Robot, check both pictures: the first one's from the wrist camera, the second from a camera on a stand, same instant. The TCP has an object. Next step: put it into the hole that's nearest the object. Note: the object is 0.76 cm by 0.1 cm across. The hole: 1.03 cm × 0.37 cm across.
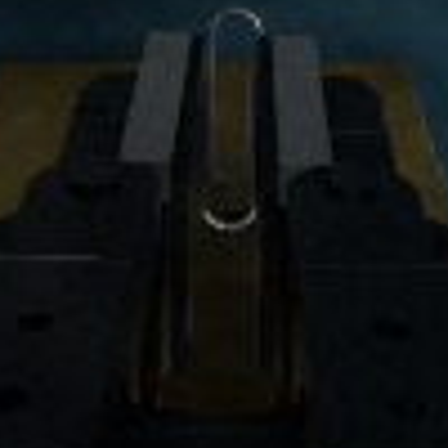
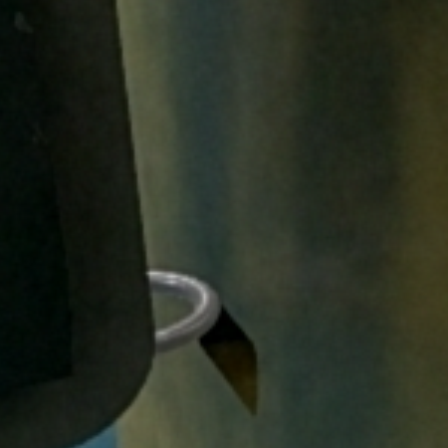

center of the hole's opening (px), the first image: [262, 219]
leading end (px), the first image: [229, 230]
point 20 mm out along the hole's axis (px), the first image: [267, 76]
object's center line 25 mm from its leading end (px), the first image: [232, 37]
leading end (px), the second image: [216, 296]
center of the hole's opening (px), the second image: [225, 344]
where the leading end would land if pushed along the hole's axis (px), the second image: [253, 291]
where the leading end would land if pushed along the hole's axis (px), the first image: [229, 240]
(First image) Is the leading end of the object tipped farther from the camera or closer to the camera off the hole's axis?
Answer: closer
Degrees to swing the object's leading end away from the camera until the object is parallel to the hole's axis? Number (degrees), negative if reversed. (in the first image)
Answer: +5
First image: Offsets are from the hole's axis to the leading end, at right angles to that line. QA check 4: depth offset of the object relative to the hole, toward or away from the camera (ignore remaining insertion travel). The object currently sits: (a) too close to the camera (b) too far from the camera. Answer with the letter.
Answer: a
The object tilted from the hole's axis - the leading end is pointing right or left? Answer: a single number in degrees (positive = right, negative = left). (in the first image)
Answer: +1
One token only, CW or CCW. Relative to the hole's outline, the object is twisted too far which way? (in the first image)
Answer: CW
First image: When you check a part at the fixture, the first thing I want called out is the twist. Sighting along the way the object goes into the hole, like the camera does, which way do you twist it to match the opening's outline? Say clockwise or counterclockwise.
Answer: counterclockwise
